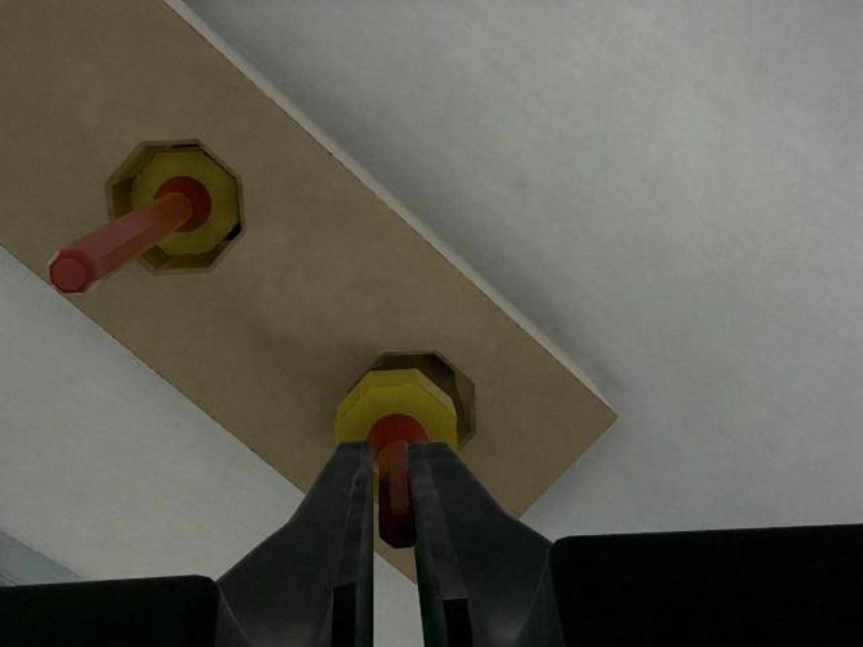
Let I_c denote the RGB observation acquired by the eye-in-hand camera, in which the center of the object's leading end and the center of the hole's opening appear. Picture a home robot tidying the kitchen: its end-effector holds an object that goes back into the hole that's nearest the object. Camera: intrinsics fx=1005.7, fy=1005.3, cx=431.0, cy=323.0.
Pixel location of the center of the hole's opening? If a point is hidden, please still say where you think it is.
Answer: [412, 412]

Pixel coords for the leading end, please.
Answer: [395, 403]

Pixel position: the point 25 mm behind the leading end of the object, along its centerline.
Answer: [396, 436]

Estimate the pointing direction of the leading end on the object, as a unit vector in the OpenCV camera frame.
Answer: [-0.05, -0.16, 0.99]

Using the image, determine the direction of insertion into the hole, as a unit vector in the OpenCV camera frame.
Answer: [-0.07, -0.22, 0.97]

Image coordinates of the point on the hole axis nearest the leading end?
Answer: [413, 415]

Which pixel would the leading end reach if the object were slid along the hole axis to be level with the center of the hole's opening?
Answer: [394, 400]

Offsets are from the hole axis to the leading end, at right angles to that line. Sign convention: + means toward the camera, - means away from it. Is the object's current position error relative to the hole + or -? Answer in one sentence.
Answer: The error is +.

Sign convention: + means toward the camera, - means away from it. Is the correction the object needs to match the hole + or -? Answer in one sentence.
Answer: The correction is -.

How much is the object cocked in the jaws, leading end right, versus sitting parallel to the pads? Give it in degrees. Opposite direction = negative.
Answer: -0.3

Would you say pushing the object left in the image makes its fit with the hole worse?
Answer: Yes

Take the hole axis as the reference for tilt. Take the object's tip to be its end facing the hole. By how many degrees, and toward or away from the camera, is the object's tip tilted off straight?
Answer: 4.0 degrees, away from the camera.
